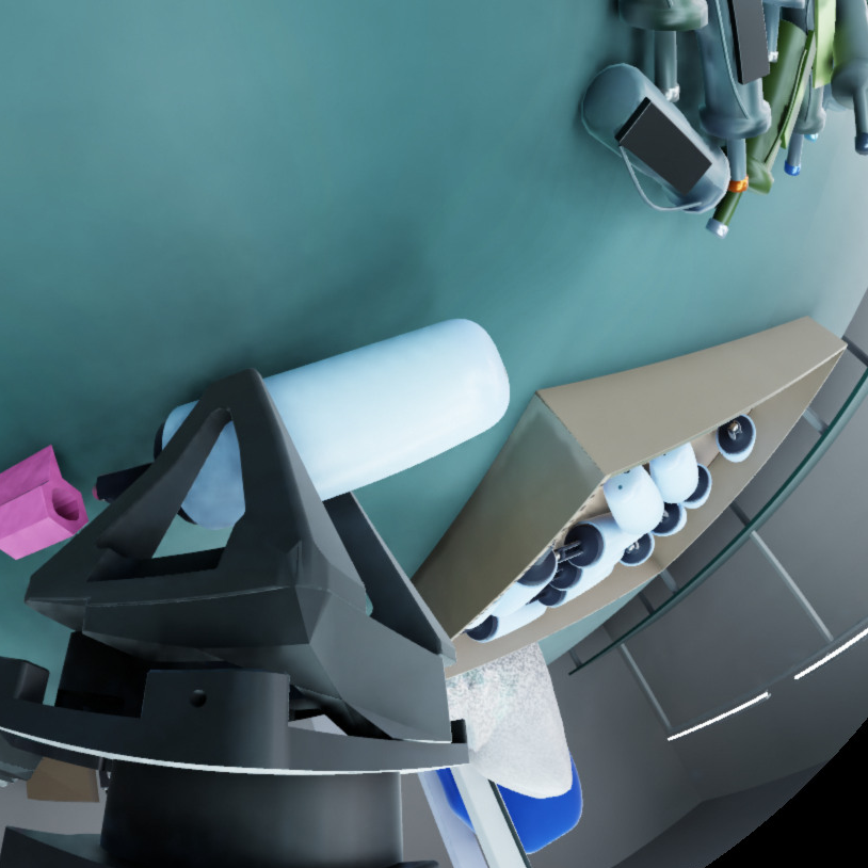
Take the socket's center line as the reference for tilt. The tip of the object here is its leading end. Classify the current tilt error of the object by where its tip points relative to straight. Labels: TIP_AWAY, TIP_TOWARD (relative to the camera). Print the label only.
TIP_AWAY
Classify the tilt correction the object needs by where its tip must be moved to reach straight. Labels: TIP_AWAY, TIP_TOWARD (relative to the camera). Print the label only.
TIP_TOWARD
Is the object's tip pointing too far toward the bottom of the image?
No
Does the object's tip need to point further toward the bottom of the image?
Yes
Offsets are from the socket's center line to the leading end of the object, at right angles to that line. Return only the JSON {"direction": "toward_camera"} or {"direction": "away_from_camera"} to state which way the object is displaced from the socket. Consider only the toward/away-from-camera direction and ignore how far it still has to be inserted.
{"direction": "away_from_camera"}
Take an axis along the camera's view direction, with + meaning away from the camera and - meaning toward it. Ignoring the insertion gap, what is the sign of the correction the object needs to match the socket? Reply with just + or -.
-
